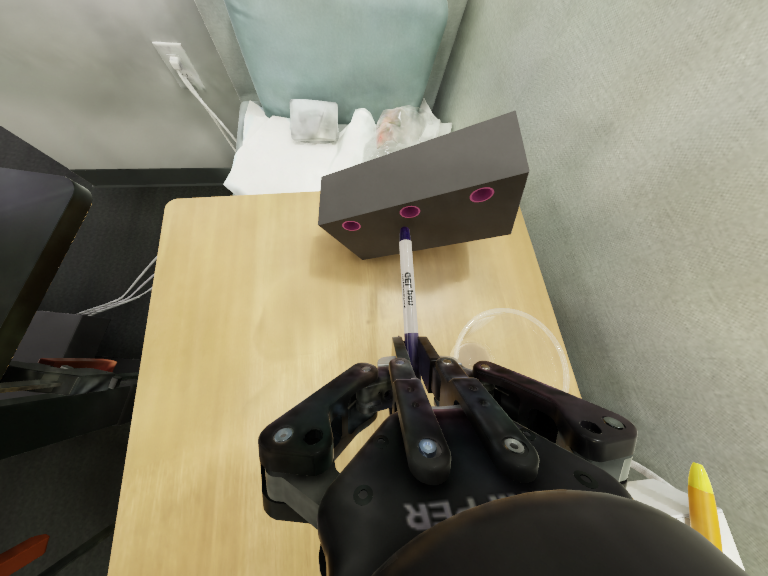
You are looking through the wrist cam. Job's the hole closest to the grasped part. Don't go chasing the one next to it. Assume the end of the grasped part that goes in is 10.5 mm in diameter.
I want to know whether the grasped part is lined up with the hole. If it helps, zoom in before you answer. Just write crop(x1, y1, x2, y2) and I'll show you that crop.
crop(350, 190, 450, 290)
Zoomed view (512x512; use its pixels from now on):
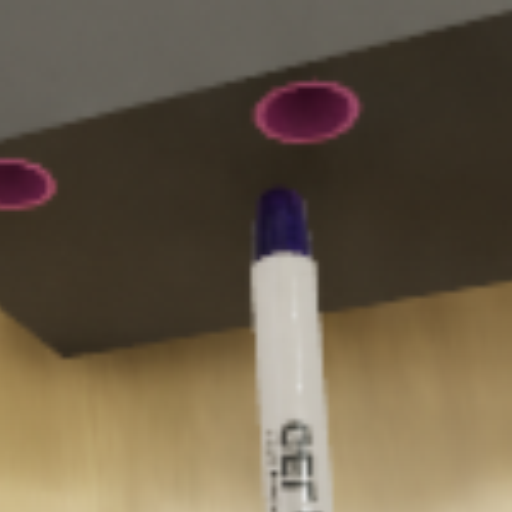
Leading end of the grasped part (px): [278, 193]
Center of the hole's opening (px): [306, 113]
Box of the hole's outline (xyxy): [262, 86, 351, 138]
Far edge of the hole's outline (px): [307, 138]
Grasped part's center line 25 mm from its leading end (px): [286, 327]
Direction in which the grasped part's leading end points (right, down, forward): [-0.02, -0.95, 0.30]
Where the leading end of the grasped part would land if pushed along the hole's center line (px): [276, 147]
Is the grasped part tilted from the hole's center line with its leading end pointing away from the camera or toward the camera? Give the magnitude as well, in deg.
2° away
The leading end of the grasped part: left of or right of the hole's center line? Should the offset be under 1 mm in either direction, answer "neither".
Left
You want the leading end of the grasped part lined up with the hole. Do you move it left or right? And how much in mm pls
5.3 mm right
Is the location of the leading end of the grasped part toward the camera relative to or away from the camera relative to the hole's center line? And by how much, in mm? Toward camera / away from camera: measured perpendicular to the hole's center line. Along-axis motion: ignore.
9.1 mm away
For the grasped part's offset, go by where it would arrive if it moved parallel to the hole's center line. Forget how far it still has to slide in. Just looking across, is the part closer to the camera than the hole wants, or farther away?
farther away
